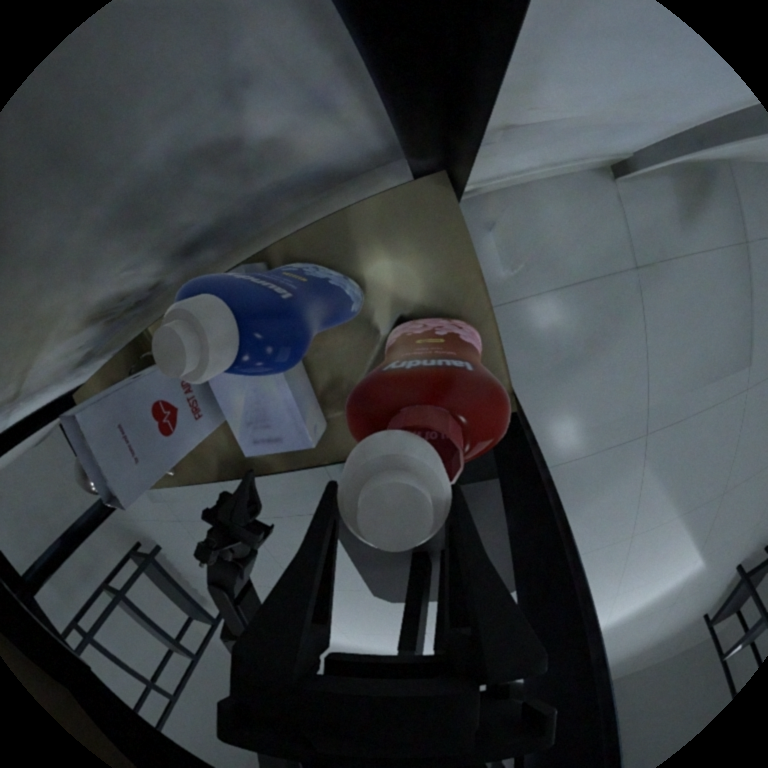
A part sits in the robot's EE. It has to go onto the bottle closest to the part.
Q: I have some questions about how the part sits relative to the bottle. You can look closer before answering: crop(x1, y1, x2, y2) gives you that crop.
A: crop(290, 370, 490, 570)
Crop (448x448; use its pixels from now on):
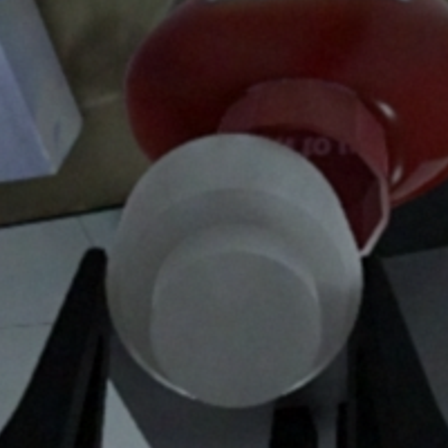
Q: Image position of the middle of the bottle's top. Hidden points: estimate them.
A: (293, 206)
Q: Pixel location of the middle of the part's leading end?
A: (232, 252)
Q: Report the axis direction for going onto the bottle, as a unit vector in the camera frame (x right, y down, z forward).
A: [0.17, -0.38, 0.91]
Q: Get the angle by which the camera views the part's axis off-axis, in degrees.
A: 22°
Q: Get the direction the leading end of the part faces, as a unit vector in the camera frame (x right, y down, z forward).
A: [0.02, -0.08, 1.00]
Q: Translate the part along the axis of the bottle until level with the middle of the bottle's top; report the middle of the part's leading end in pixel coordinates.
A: (243, 203)
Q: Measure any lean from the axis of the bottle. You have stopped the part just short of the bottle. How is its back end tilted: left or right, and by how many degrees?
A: Right, 6°
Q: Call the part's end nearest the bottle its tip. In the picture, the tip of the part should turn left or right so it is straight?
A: right
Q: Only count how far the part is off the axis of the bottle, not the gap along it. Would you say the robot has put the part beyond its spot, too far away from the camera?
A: Yes
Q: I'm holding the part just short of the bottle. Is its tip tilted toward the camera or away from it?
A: Away from the camera.
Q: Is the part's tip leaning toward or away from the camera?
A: It's leaning away from the camera.
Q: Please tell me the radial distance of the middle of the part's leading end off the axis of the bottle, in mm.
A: 10.5 mm
